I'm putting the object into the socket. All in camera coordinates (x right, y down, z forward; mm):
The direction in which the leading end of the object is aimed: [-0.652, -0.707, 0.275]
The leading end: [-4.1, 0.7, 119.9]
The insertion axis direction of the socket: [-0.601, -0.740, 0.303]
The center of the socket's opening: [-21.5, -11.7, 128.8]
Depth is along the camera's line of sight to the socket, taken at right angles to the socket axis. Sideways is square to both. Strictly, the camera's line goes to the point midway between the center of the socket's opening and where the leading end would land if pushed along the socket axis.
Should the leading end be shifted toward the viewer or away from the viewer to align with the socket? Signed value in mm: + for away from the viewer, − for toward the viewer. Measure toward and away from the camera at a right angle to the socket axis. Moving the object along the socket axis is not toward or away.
2.6

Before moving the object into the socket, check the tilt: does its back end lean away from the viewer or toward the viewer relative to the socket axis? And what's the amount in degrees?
1.5 degrees away

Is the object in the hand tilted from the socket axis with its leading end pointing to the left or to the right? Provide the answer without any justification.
left

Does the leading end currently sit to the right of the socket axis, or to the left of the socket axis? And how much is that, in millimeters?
5.6 mm right
